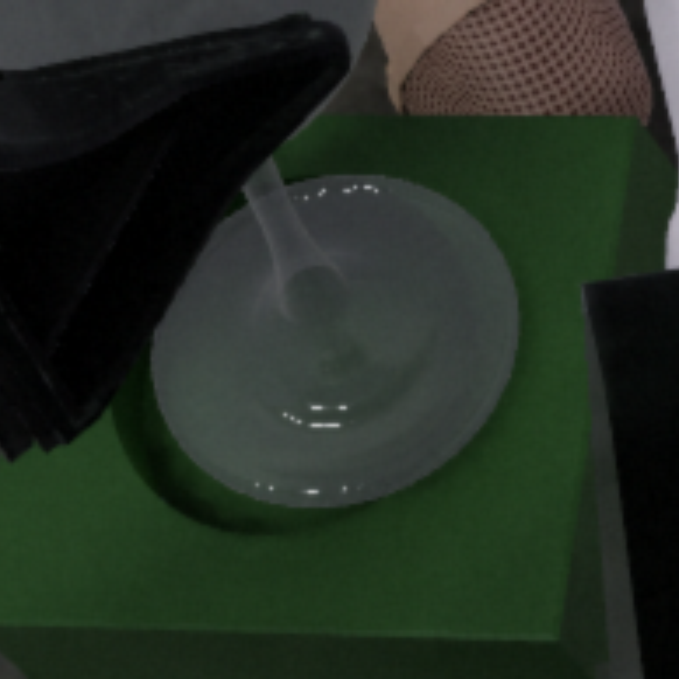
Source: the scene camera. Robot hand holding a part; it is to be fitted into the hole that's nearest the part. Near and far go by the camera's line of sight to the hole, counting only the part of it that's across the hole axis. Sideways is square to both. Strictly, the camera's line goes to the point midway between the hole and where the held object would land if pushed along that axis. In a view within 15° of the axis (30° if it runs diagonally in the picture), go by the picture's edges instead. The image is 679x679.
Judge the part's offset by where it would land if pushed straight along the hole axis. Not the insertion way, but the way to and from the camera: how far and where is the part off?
10.1 mm too close to the camera

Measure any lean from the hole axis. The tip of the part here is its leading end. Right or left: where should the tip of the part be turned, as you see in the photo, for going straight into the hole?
right

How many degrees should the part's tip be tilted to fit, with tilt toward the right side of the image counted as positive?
9°

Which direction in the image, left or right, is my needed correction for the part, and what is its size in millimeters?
Left, 7.5 mm
